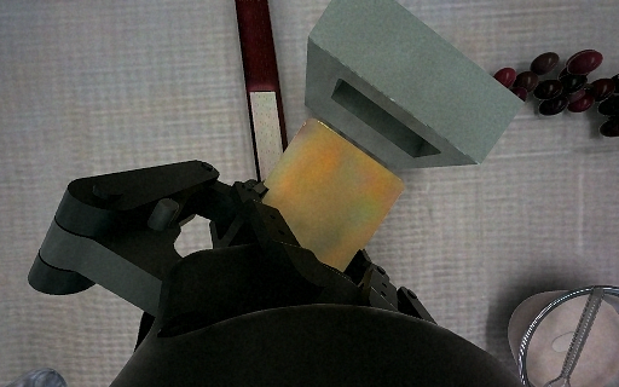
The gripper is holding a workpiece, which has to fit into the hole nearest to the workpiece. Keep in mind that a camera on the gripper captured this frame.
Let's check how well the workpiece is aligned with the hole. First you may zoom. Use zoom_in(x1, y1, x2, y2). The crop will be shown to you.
zoom_in(230, 0, 490, 260)
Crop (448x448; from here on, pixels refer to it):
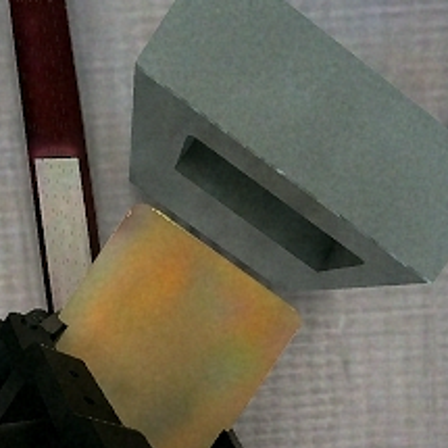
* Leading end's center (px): [215, 261]
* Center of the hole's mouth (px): [261, 211]
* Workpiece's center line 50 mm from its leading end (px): [141, 369]
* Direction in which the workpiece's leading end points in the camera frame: [0.56, -0.83, -0.03]
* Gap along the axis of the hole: 27.3 mm
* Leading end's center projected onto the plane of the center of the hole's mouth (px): [255, 201]

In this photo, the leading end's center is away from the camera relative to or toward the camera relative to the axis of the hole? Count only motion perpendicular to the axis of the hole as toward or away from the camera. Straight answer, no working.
Toward

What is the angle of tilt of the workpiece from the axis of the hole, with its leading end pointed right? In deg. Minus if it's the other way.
0

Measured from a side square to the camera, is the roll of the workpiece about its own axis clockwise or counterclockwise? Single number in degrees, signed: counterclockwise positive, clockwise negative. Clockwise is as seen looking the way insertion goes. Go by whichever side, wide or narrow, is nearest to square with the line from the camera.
-10
